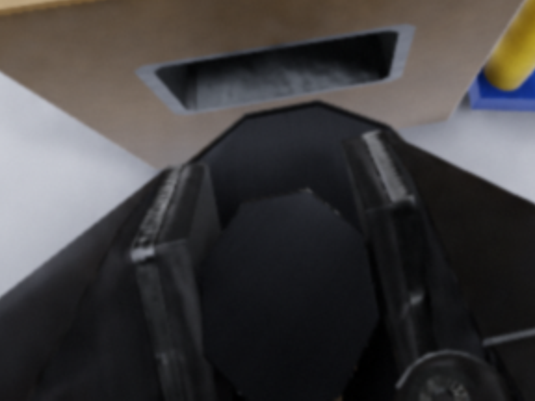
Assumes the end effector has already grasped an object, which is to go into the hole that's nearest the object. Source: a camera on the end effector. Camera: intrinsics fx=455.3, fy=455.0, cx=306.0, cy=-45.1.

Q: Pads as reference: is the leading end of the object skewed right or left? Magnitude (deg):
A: 0 degrees
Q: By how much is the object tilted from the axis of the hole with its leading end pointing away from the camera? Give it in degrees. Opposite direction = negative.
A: -4
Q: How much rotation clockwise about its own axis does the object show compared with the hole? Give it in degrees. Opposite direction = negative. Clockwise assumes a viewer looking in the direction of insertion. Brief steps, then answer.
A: Across its leading end, its midline runs from (244, 128) to (331, 111)
Matched to the hole, that would run from (243, 128) to (331, 111)
So it's rolled about 1° counterclockwise
So: -1
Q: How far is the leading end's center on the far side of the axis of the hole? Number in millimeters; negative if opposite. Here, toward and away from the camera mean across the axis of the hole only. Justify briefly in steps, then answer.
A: Leading end at (288, 120), hole at (283, 74)
Gap along the axis ≈ 11.0 mm
Pushed straight in, it lands at (282, 75)
Its miss has a component of 0.5 px away from the camera
Scale that way ≈ 1.56 px/mm
Offset = 0.5 / 1.56 = 0.3 mm
So: +0.3
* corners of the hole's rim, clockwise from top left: (150, 68), (400, 28), (388, 79), (188, 112)
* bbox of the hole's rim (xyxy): [150, 28, 400, 112]
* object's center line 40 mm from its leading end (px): (319, 339)
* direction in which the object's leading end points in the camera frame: [-0.17, -0.83, 0.53]
